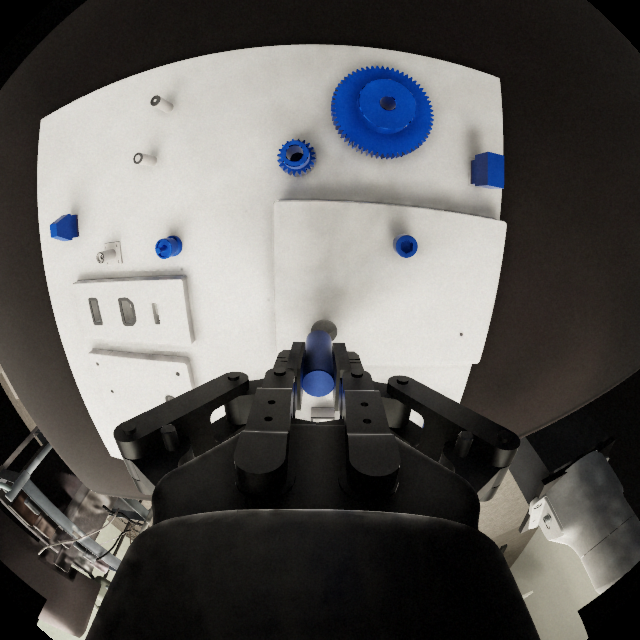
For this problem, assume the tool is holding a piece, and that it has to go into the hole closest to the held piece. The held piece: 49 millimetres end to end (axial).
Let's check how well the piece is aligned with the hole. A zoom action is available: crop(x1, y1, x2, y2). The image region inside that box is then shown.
crop(270, 300, 370, 400)
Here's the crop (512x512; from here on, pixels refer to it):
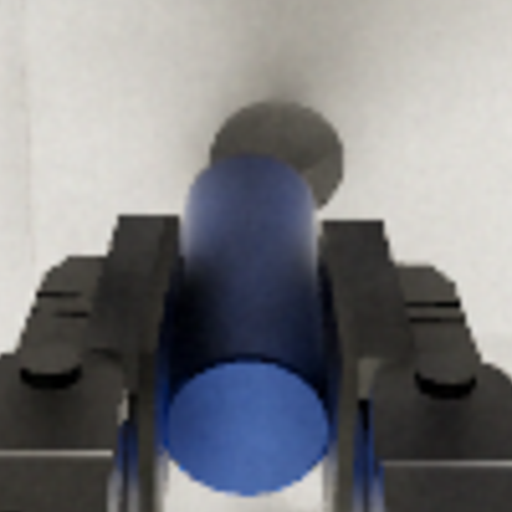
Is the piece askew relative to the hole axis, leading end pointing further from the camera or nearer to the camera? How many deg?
Further, 1.1°
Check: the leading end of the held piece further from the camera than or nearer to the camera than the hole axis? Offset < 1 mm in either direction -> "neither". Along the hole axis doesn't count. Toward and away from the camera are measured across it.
Further
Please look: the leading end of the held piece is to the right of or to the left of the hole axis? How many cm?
Left, 0.33 cm
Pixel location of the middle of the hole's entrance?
(276, 163)
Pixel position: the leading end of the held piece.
(249, 210)
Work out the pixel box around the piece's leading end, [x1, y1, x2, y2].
[184, 150, 314, 267]
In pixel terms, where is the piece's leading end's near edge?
(250, 149)
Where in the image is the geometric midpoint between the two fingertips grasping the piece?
(247, 325)
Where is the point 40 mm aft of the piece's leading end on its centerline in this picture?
(247, 380)
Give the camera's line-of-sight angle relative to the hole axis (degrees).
24.4°
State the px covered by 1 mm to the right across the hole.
8.0
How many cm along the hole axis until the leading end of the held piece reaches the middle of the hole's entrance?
0.41 cm
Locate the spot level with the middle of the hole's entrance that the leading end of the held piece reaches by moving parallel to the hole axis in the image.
(250, 195)
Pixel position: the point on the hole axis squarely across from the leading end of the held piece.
(276, 177)
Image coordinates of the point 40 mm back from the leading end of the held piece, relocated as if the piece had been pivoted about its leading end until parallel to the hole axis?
(244, 387)
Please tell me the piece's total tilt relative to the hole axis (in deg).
1.1°
